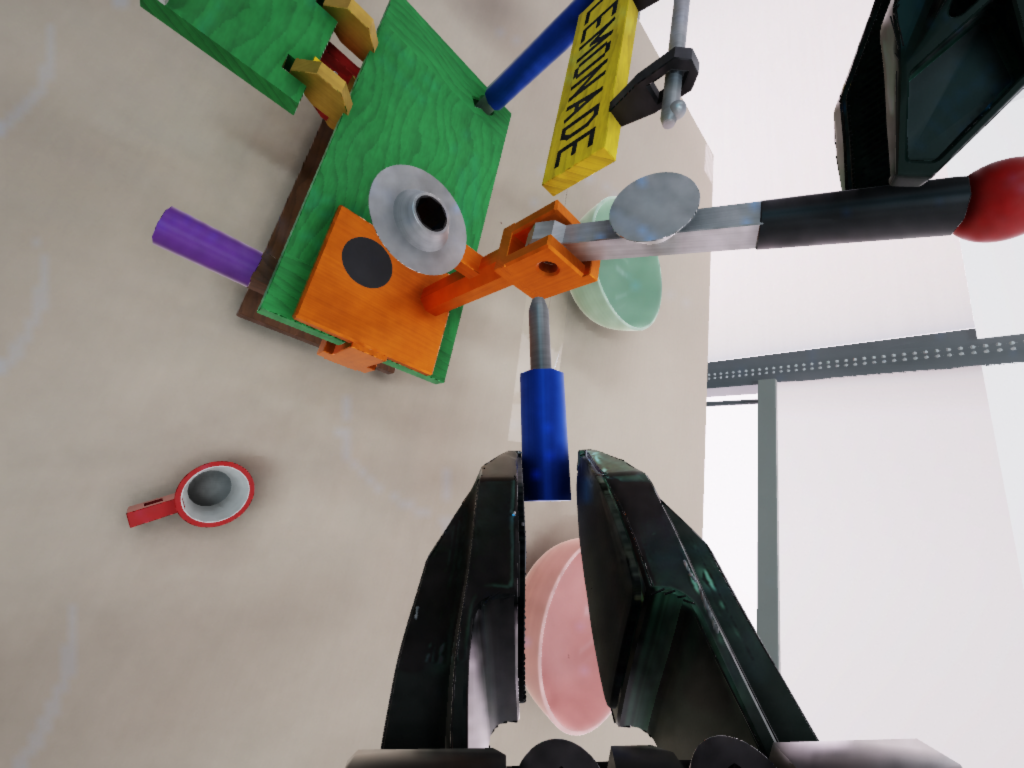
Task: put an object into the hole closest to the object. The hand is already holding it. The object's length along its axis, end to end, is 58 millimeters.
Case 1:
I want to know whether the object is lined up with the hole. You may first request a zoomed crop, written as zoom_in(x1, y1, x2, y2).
zoom_in(450, 180, 660, 390)
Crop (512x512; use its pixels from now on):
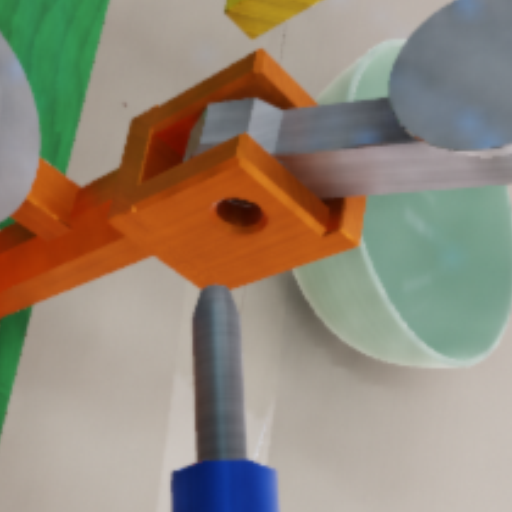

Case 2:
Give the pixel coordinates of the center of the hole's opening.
(238, 216)

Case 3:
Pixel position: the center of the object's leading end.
(215, 290)

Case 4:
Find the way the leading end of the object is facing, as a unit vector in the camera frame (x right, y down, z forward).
[-0.02, -0.95, 0.31]

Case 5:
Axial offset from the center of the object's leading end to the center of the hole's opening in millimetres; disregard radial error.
16 mm

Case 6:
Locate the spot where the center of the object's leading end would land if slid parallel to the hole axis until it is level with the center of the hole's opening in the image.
(237, 178)

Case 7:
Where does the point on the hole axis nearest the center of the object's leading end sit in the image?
(217, 322)

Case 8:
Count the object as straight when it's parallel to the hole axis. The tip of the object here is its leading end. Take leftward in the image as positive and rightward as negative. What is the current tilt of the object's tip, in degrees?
12°

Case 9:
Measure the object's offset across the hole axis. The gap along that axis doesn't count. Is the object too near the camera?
Yes

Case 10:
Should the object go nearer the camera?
No

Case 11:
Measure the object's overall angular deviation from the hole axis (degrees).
12
